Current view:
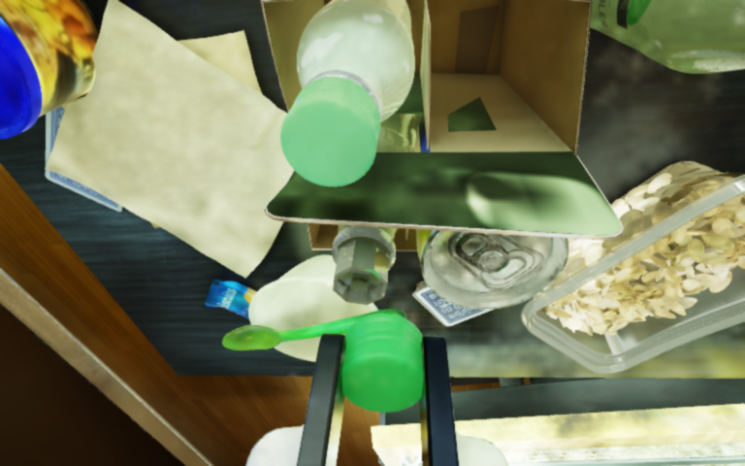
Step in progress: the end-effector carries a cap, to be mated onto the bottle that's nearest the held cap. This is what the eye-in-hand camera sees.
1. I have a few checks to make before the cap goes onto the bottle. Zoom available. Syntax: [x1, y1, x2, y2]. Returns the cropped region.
[270, 180, 510, 420]
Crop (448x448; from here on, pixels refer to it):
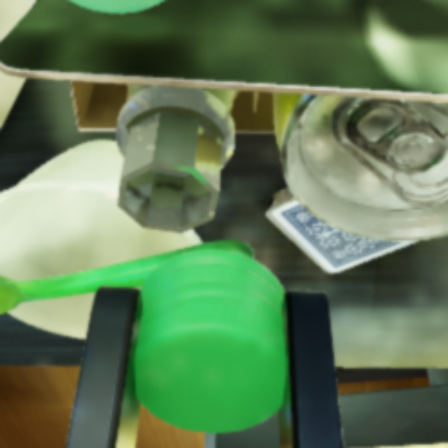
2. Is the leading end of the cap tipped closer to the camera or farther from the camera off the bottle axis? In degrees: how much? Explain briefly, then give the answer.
If it were straight, the cap would be seen about 56° from end-on
It's seen about 47° from end-on
Its rear end leans 56 - 47 = 9° closer to the camera, so its leading end points farther from the camera
=> 9° farther
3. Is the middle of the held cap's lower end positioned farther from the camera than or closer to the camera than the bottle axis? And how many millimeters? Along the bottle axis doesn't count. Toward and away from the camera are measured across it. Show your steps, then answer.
Leading end at (213, 297), bottle at (167, 199)
Gap along the axis ≈ 18.6 mm
Pushed straight on, it lands at (217, 217)
Its miss has a component of 13.6 px farther from the camera
Scale that way ≈ 3.41 px/mm
Offset = 13.6 / 3.41 = 4.0 mm
=> 4.0 mm farther
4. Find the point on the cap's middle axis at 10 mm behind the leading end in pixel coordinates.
(211, 343)
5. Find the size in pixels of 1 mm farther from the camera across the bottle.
3.5
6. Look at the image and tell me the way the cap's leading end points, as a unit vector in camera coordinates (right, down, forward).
[0.06, -0.50, 0.86]
